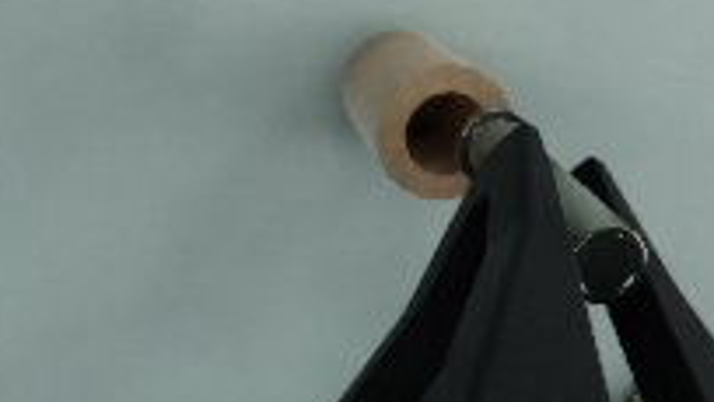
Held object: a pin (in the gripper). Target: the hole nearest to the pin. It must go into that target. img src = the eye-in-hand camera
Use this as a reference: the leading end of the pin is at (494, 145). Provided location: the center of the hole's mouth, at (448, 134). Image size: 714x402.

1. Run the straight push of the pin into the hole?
No. Swing the pin's back end 4° right, pivoting on its leading end. Move the pin 6.8 mm left. Then guide it straight in.
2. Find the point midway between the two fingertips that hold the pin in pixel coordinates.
(543, 157)
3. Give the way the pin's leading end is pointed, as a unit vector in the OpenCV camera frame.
[-0.32, -0.30, 0.90]
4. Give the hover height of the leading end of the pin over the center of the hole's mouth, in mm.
12.8 mm
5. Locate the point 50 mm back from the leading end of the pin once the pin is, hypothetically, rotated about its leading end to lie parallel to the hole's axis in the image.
(594, 233)
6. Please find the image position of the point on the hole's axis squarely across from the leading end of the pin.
(464, 150)
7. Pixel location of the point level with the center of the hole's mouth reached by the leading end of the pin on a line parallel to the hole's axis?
(476, 130)
